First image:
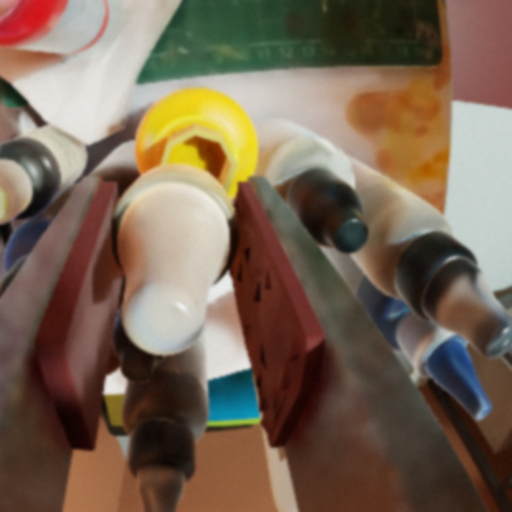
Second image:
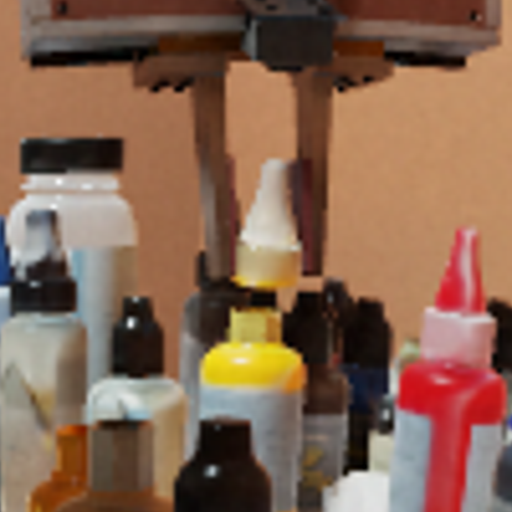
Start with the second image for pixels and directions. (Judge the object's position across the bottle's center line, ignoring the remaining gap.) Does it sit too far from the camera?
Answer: Yes.
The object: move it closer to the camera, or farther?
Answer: Closer
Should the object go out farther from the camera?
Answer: No
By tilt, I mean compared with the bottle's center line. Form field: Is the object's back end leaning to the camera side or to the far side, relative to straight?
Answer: The back end leans 9.2° to the camera side.
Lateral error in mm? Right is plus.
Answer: 2.4 mm
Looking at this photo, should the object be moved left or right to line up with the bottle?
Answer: It should be moved left.
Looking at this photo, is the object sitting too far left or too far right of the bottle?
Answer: It's sitting too far right.
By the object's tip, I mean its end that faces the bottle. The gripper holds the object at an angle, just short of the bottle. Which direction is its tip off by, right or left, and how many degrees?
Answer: Left, 1.7 degrees
